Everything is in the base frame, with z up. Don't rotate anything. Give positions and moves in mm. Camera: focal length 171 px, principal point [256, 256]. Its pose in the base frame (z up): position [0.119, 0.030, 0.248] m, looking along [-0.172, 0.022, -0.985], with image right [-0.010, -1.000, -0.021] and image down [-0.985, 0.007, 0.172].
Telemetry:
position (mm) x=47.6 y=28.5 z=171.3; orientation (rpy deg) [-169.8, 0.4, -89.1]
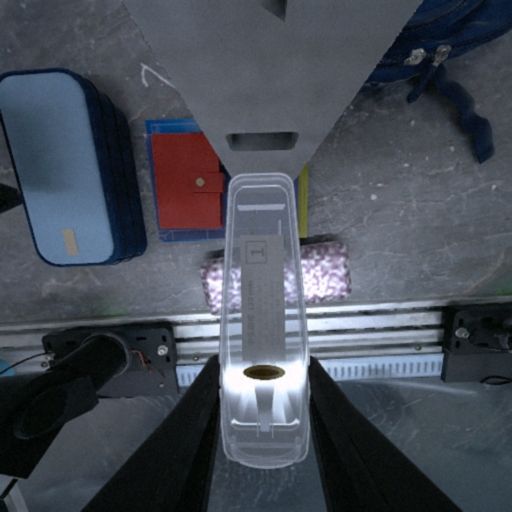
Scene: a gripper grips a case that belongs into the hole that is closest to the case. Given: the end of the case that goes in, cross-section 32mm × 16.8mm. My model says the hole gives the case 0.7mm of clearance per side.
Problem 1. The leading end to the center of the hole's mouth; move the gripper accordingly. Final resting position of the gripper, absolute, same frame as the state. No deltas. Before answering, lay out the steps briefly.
Now at x=47.6 y=28.5 z=171.3
Move by x=16.2 y=-0.7 z=-0.1
x: 47.6 + 16.2 = 63.8
y: 28.5 - 0.7 = 27.8
z: 171.3 - 0.1 = 171.2
=> x=63.8 y=27.8 z=171.2

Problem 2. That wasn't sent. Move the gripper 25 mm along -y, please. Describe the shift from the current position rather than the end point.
x=0.0 y=-25.0 z=0.0

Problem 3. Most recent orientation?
[-169.8, 0.4, -89.1]
